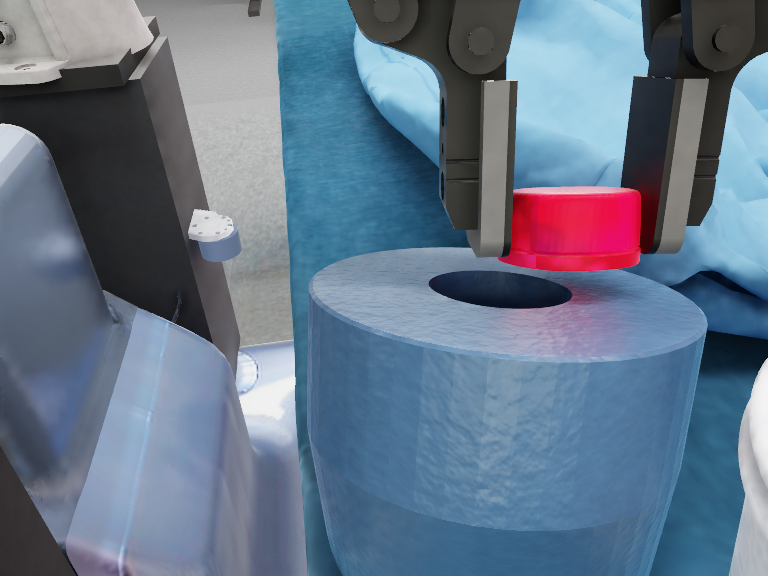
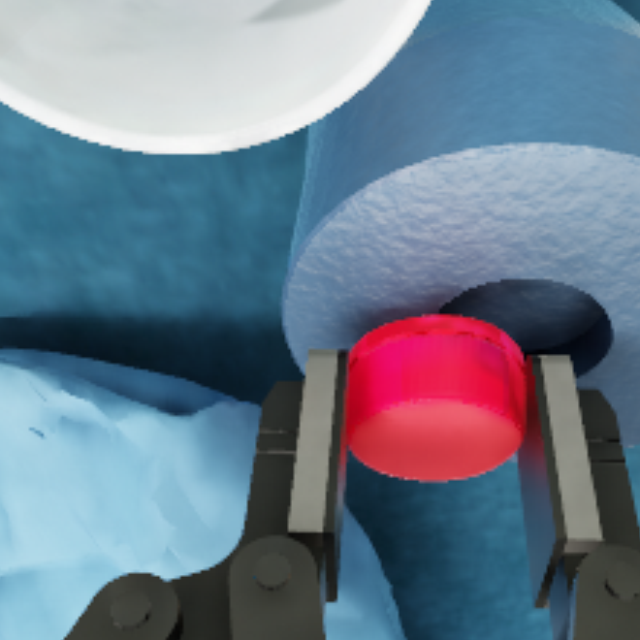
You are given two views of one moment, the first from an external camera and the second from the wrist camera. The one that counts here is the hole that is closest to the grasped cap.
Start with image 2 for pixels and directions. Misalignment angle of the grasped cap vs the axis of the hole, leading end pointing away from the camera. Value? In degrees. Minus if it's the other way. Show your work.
Leading end at (435, 365)
10 mm back along its center line: (435, 414)
If it were straight, that would be at (433, 411)
The difference has a component of 2.7 px away from the camera
At about 3.29 px/mm, that's 2.7 / 3.29 = 0.8 mm
Its tail end leans asin(0.8 / 10) = 5° that way, so its leading end points towards the camera
Answer: -5
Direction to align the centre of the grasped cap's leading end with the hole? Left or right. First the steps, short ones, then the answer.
Leading end at (435, 365), hole at (520, 338)
Gap along the axis ≈ 6.9 mm
Pushed straight in, it lands at (436, 335)
Its miss has a component of 83.5 px left
Scale that way ≈ 5.48 px/mm
Offset = 83.5 / 5.48 = 15.2 mm
Answer: right
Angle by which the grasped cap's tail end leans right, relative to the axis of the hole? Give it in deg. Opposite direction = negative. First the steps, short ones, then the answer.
Leading end at (435, 365)
10 mm back along its center line: (435, 414)
If it were straight, that would be at (433, 411)
The difference has a component of 2.7 px right
At about 5.78 px/mm, that's 2.7 / 5.78 = 0.5 mm
Its tail end leans asin(0.5 / 10) = 3° that way, so its leading end points left
Answer: +3
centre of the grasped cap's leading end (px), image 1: (566, 260)
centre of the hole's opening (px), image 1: (499, 287)
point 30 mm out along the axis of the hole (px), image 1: (512, 156)
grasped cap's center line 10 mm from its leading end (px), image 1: (568, 217)
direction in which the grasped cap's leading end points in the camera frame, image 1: [0.01, 0.98, 0.20]
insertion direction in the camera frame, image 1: [-0.04, 0.96, 0.27]
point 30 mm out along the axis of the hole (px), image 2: (523, 481)
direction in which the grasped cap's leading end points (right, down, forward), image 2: [0.03, -0.83, 0.56]
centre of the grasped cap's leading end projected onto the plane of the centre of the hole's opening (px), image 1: (563, 288)
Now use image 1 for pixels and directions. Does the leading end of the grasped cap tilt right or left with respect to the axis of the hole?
right
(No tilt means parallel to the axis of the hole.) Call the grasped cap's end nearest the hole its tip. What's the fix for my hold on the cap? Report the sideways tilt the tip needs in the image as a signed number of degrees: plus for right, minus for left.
-4°
